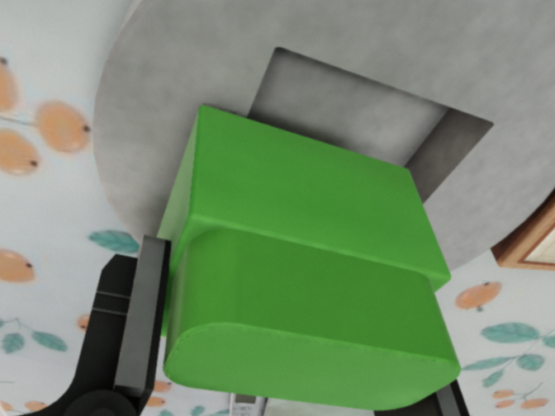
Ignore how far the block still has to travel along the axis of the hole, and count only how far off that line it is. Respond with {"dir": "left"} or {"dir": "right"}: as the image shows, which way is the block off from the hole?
{"dir": "left"}

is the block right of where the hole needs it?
no

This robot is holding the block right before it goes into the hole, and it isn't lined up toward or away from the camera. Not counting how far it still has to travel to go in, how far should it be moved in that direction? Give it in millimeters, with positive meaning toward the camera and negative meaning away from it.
+7.0 mm

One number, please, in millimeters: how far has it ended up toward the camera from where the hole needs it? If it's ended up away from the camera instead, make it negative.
-7.0 mm

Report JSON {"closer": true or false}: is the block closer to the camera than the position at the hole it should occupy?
{"closer": false}
